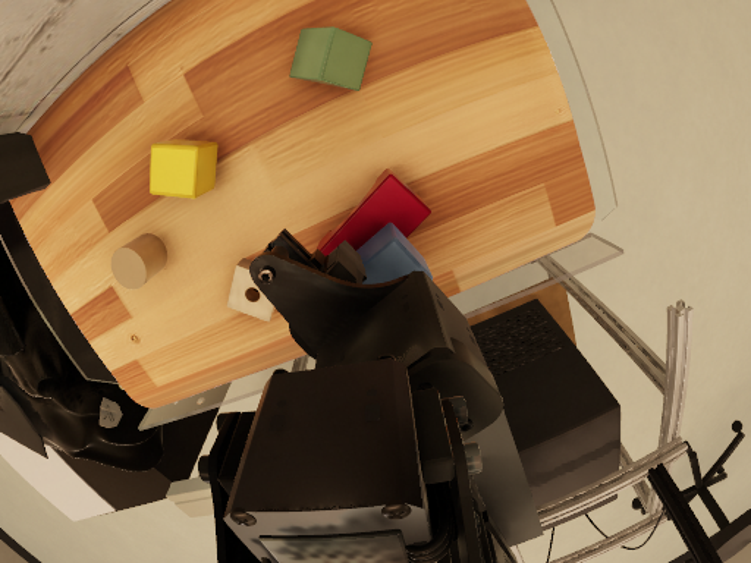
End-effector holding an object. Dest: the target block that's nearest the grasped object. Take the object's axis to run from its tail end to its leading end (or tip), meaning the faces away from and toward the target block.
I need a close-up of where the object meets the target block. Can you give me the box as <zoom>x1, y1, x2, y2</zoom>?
<zoom>160, 100, 480, 420</zoom>
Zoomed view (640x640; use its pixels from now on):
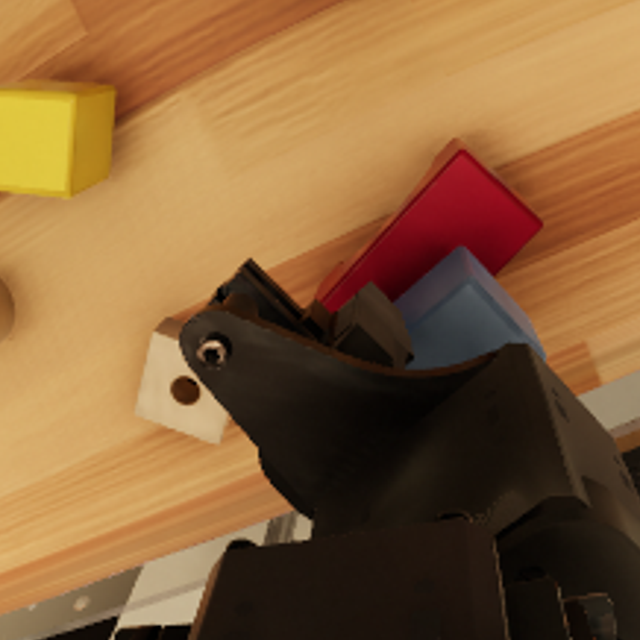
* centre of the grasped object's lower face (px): x=410, y=354
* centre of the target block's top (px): x=422, y=272
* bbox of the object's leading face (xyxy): [293, 241, 530, 454]
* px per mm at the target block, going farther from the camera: 3.8
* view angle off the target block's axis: 17°
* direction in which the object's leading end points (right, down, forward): [-0.04, -0.40, 0.92]
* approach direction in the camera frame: [-0.01, -0.40, 0.92]
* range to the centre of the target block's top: 19.6 cm

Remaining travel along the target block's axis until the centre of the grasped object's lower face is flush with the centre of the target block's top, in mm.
Can't tell exactly at this size: probably 0 to 14 mm. A closer look would settle it.
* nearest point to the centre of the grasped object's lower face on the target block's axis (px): x=422, y=275
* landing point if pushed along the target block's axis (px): x=410, y=350

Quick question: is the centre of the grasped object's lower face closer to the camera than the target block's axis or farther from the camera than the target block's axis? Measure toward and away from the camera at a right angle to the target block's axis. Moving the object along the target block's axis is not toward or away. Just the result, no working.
farther

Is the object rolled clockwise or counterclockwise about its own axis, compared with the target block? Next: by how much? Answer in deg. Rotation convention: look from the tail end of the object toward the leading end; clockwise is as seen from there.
clockwise, 6°

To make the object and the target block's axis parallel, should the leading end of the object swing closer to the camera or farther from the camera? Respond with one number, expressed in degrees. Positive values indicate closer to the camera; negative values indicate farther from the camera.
0

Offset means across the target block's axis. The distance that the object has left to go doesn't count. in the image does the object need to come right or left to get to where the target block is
right

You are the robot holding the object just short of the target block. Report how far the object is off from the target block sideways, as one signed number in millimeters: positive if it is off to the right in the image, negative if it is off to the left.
-2.8 mm
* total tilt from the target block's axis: 2°
